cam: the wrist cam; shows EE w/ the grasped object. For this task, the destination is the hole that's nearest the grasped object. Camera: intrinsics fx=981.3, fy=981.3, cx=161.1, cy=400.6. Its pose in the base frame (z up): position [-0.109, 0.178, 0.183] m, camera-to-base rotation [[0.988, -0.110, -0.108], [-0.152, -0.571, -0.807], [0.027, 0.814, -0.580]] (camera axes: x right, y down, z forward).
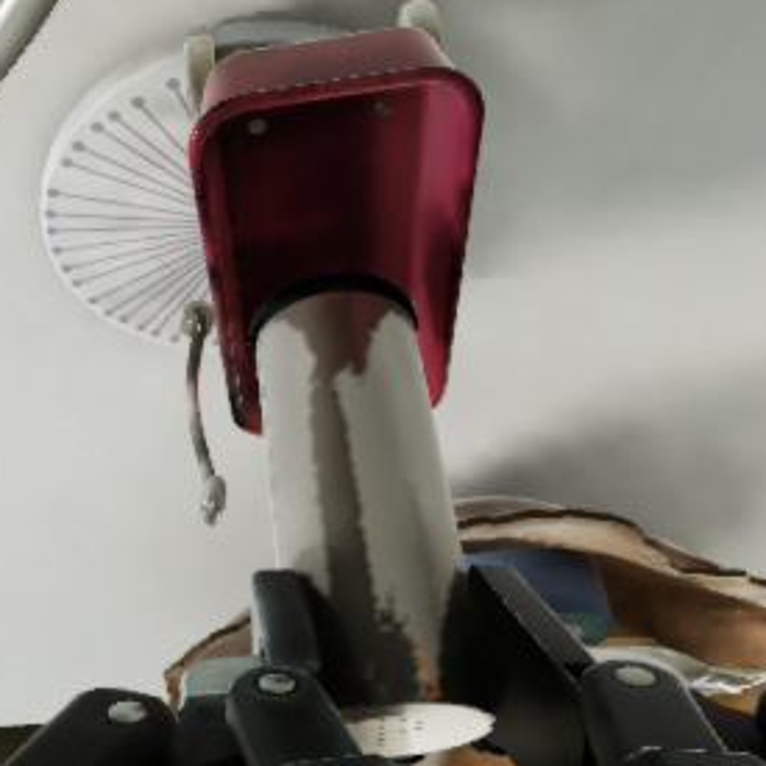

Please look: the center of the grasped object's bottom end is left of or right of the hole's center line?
left
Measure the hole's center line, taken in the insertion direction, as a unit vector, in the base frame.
[0.00, 0.00, -1.00]
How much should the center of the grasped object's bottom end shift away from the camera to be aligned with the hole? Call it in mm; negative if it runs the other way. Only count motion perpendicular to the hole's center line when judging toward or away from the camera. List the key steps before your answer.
Leading end at [332, 326], hole at [337, 293]
Gap along the axis ≈ 3.3 mm
Pushed straight in, it lands at [330, 313]
Its miss has a component of 18.3 px away from the camera
Scale that way ≈ 3.15 px/mm
Offset = 18.3 / 3.15 = 5.8 mm
So: -5.8
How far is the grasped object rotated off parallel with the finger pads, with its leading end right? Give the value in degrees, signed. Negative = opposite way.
-1
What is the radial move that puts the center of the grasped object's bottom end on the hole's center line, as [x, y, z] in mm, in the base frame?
[1.5, 6.0, 0.0]
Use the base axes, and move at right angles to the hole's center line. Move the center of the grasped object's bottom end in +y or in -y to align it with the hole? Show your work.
Move right ≈ 2.0 mm, along [1.00, 0.10, 0.00]
Move away from the camera ≈ -5.8 mm, along [0.10, -1.00, 0.00]
y: 2.0 × 0.1 + -5.8 × -1.0 = 6.0 mm
So: +y
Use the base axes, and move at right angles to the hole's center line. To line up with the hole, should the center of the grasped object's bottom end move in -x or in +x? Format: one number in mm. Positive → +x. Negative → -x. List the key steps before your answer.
Move right ≈ 2.0 mm, along [1.00, 0.10, 0.00]
Move away from the camera ≈ -5.8 mm, along [0.10, -1.00, 0.00]
x: 2.0 × 1.0 + -5.8 × 0.1 = 1.4 mm
So: 1.4
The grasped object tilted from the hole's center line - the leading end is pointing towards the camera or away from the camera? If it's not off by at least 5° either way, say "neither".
neither
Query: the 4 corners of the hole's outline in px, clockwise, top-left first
[196, 118], [477, 77], [434, 414], [244, 435]
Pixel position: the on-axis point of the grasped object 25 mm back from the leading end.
[347, 428]
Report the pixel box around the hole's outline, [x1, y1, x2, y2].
[196, 77, 477, 435]
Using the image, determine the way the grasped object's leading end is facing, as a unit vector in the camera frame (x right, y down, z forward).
[-0.02, -0.83, 0.56]
